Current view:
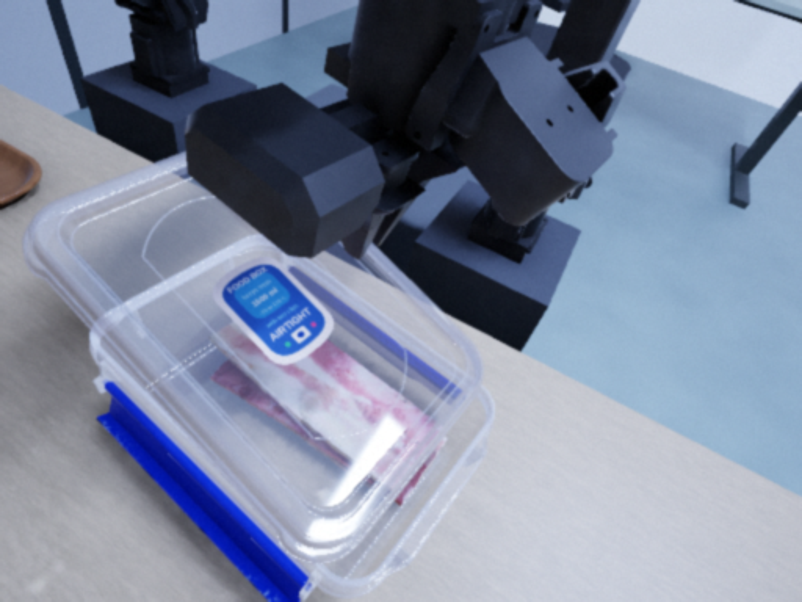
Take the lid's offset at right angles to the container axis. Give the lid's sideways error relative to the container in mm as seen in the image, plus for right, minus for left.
-10.6 mm

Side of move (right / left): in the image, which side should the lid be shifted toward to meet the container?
Right

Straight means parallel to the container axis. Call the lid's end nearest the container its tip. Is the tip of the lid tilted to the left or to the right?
The tip is tilted to the left.

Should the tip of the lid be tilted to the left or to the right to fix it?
The tip should be tilted to the right.

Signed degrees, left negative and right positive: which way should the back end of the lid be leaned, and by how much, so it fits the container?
-11°

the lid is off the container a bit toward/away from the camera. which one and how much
away, 11.0 mm

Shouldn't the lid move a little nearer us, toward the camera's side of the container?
Yes

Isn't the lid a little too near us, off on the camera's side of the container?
No

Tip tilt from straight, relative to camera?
11° away from the camera.
